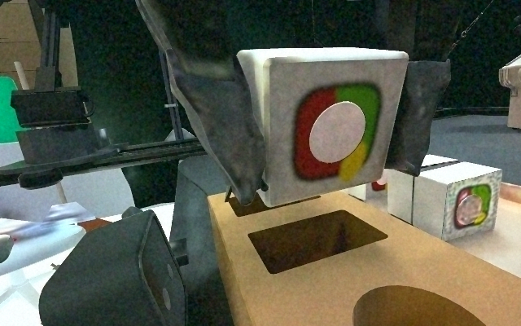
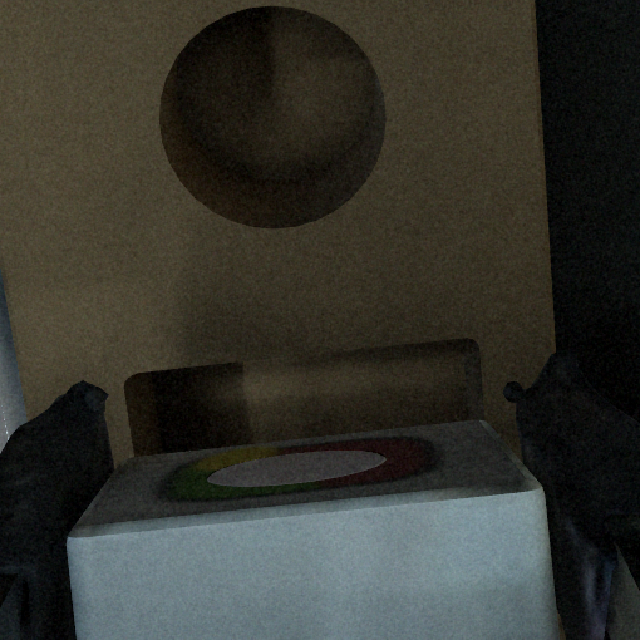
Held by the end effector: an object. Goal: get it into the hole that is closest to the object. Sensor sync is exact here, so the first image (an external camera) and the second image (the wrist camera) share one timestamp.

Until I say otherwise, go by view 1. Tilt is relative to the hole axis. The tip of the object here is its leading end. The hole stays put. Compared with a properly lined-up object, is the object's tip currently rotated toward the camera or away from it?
The tip is rotated 13.9° away from the camera.
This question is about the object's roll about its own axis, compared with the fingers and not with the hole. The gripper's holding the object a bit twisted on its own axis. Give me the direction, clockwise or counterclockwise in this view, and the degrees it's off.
Counterclockwise, 3.2°
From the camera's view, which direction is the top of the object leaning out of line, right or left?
Right
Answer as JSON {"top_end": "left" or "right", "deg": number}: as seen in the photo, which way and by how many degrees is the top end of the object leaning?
{"top_end": "right", "deg": 6.6}
